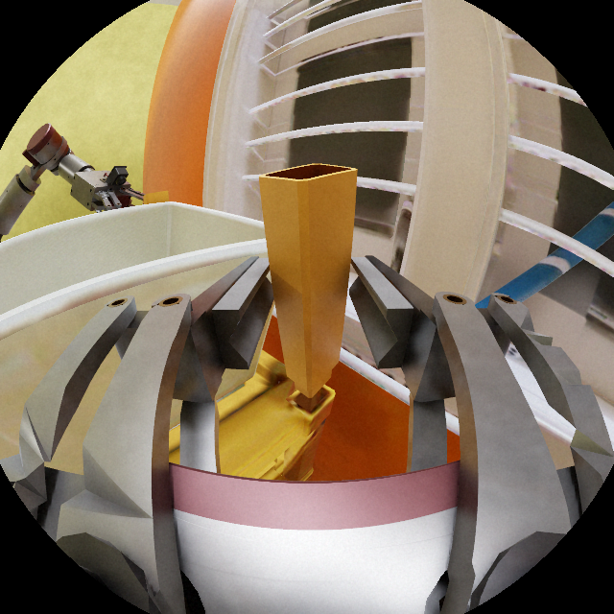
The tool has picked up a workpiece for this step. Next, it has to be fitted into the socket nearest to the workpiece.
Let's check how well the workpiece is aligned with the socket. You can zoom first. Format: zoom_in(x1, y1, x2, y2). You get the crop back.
zoom_in(190, 270, 380, 460)
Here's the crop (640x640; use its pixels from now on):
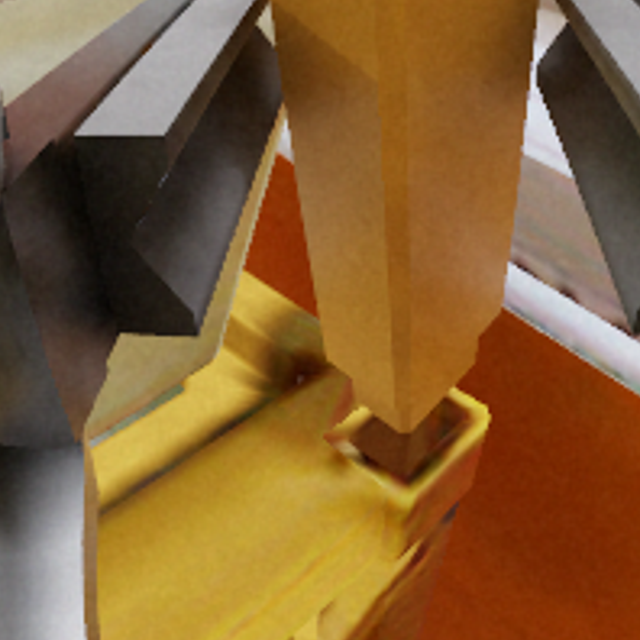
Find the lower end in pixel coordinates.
(416,376)
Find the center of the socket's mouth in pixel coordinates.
(407,426)
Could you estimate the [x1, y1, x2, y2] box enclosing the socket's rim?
[341, 379, 470, 478]
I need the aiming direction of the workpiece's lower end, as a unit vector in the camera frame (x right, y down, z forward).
[0.02, 0.74, 0.67]
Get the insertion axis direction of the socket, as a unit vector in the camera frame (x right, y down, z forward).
[-0.10, 0.89, 0.45]
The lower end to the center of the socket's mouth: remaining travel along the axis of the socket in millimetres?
16 mm
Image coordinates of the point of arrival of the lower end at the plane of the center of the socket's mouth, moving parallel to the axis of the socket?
(407,424)
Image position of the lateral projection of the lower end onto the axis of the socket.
(415,377)
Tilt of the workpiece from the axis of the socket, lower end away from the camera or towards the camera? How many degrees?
Away, 17 degrees
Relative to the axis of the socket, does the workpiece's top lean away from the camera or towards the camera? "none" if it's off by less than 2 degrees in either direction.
Towards
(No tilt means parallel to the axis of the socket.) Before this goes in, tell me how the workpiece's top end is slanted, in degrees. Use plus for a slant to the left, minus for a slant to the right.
+5°
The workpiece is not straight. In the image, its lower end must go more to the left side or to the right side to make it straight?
left
